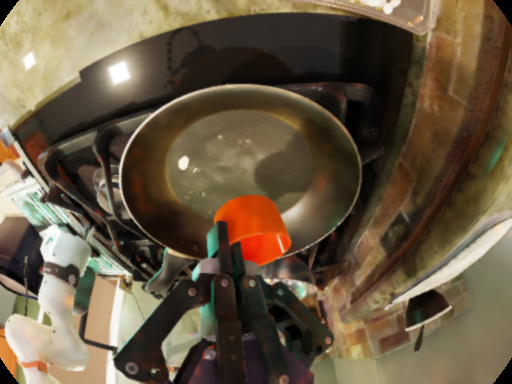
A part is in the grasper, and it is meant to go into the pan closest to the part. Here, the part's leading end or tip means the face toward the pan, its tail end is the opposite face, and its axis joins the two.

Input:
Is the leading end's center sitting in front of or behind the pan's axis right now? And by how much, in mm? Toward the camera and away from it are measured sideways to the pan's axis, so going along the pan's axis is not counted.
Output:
0.4 mm in front
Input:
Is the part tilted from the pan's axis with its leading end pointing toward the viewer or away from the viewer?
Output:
Toward
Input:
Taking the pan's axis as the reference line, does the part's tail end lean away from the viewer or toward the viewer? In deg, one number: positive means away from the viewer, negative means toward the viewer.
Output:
2
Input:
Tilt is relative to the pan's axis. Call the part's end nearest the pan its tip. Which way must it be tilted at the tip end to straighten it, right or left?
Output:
right
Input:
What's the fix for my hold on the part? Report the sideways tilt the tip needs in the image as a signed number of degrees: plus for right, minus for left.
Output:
9°
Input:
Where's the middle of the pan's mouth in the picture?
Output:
[241, 210]
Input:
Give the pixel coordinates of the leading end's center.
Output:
[245, 214]
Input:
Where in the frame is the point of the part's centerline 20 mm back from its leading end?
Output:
[250, 235]
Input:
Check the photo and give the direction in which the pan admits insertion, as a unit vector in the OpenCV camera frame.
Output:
[-0.09, -0.71, 0.70]
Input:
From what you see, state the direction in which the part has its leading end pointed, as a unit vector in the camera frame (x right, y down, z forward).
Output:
[-0.24, -0.72, 0.65]
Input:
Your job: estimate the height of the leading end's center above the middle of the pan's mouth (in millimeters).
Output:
4.5
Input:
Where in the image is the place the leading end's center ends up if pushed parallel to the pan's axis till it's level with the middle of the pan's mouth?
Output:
[244, 209]
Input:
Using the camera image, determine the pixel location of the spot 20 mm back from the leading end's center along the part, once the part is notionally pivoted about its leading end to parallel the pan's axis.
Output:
[246, 235]
